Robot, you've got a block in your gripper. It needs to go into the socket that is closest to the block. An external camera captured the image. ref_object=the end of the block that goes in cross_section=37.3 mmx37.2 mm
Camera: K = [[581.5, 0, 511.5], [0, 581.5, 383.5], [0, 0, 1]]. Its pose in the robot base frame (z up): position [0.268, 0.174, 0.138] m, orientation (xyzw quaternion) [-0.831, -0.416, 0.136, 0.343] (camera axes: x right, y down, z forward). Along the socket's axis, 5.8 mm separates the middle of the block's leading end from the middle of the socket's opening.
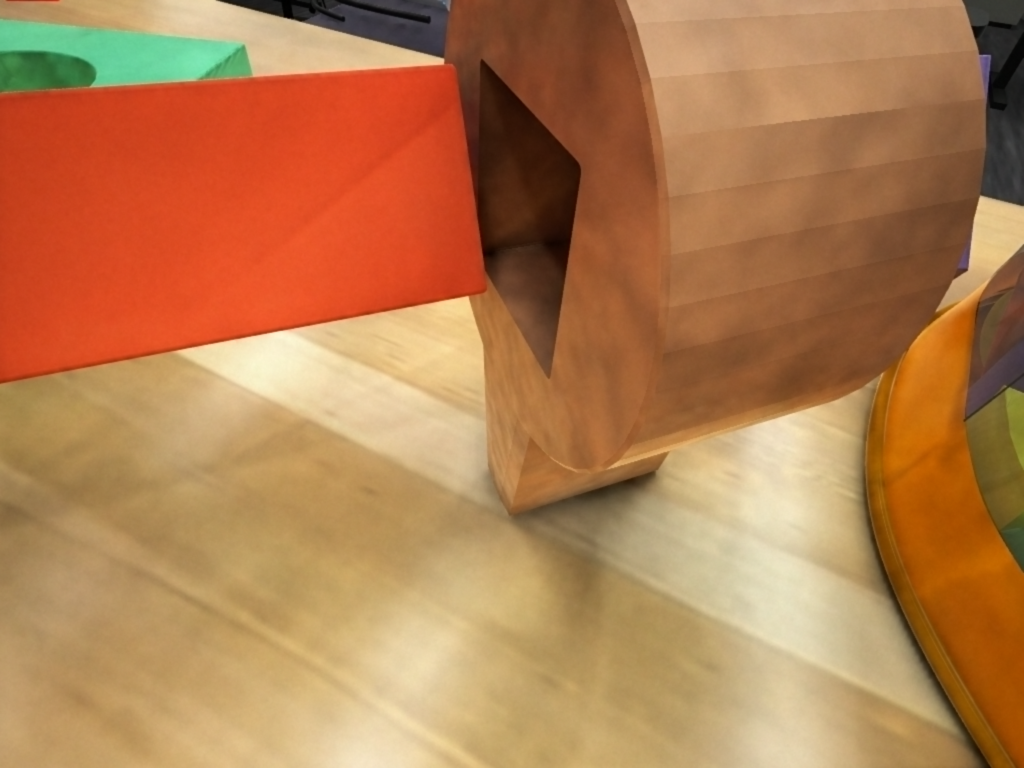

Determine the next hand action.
Turn the block 31 deg clockwise, as seen from its rear end. Move the block 7.3 mm down in the image and 19.8 mm towards the camera. Then guide it straight in.
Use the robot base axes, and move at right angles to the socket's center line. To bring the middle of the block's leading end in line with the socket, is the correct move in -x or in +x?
+x
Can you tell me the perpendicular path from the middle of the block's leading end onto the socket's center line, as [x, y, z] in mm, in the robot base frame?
[19.8, -6.1, 4.0]
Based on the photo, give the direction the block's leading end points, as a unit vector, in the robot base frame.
[0.30, 0.95, 0.00]
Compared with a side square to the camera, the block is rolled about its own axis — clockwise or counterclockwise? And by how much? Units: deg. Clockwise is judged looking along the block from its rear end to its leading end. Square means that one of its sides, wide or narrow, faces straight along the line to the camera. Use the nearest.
1 deg counterclockwise
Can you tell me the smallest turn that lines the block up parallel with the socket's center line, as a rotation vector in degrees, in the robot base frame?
[0, 0, 0]
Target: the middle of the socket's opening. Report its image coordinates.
[515, 222]
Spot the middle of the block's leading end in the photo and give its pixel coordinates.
[448, 190]
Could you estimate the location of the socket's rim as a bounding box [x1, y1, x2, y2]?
[476, 56, 583, 382]
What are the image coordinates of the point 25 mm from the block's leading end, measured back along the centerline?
[317, 206]
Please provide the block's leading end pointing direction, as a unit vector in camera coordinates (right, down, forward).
[0.93, -0.22, 0.28]
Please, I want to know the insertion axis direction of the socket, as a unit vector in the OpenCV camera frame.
[0.93, -0.23, 0.29]
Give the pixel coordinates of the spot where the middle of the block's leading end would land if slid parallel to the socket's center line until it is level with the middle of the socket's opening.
[476, 186]
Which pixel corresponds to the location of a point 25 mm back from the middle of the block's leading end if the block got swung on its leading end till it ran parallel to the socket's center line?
[317, 207]
